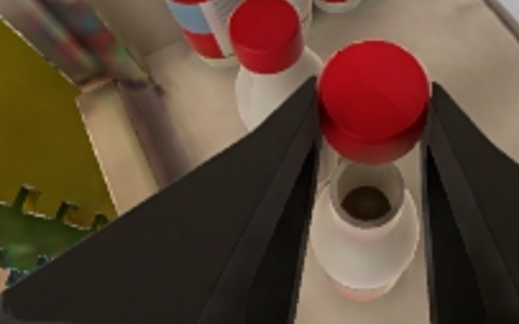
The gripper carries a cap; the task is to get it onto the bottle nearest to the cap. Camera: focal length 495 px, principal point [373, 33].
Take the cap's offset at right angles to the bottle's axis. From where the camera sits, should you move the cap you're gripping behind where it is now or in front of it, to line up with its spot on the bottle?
In front
